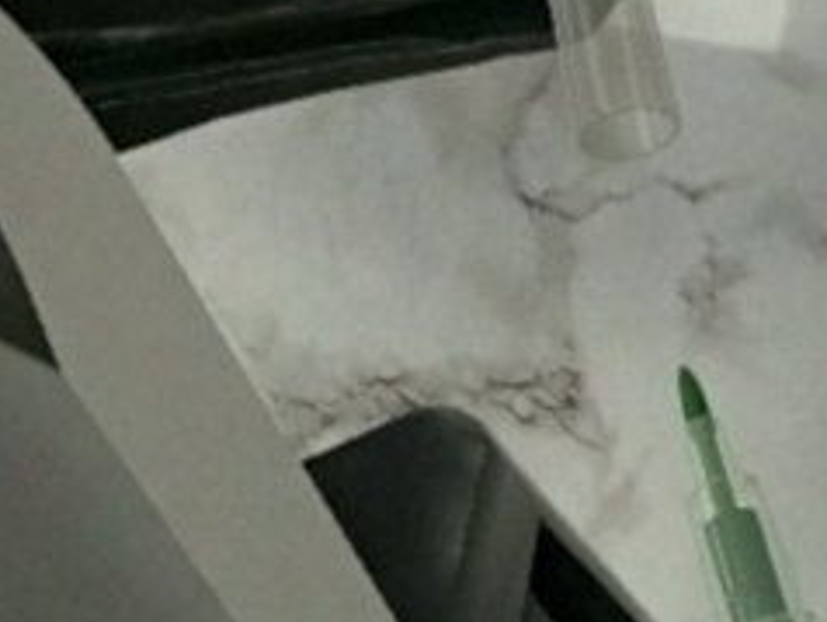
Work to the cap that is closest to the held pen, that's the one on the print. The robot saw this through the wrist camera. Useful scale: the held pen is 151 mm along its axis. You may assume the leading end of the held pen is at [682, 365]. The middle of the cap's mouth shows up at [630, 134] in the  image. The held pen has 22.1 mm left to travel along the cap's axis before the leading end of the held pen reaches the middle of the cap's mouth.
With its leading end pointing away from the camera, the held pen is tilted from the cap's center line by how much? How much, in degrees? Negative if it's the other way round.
0

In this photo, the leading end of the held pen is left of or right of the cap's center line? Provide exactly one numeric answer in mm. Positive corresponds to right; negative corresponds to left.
+0.1

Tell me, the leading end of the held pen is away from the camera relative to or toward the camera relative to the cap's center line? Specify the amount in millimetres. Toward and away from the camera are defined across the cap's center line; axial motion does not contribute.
6.5 mm away

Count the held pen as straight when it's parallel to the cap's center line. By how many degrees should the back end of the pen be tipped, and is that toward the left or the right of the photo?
4°, toward the left.

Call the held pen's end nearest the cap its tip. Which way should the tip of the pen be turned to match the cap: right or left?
Right

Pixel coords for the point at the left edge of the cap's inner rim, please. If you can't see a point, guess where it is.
[586, 143]

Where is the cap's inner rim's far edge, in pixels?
[634, 155]

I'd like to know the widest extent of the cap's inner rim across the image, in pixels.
88

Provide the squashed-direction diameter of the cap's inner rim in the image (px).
44

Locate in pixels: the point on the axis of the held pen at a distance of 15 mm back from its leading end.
[726, 509]

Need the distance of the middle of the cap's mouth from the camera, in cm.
18.4 cm

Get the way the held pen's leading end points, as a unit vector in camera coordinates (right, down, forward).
[-0.29, -0.87, 0.39]

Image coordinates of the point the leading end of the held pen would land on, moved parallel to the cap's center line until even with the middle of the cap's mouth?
[637, 165]
